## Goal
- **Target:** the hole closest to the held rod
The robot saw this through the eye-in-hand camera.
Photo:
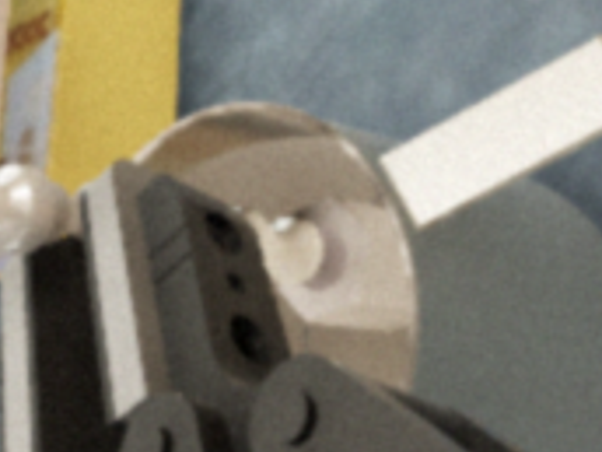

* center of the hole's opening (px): (318, 258)
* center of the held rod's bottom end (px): (297, 250)
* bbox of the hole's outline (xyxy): [292, 225, 346, 291]
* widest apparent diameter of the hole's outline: 66 px
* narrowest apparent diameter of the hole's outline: 54 px
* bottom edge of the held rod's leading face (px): (292, 283)
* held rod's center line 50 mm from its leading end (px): (102, 221)
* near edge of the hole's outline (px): (346, 263)
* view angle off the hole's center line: 34.3°
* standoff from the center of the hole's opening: 12.9 mm
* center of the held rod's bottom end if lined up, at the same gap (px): (279, 250)
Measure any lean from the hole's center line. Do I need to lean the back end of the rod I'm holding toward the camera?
No.
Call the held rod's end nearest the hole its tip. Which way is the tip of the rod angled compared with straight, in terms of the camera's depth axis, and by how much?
Away from the camera, 1.7°
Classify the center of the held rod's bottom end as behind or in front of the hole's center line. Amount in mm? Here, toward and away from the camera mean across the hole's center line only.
in front, 4.1 mm
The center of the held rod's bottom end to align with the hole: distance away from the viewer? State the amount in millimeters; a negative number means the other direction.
4.1
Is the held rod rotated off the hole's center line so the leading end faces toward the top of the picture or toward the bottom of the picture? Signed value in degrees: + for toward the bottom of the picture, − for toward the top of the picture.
-1.4
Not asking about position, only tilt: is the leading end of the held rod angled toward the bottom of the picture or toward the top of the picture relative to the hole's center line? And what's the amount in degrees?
up, 1.4°
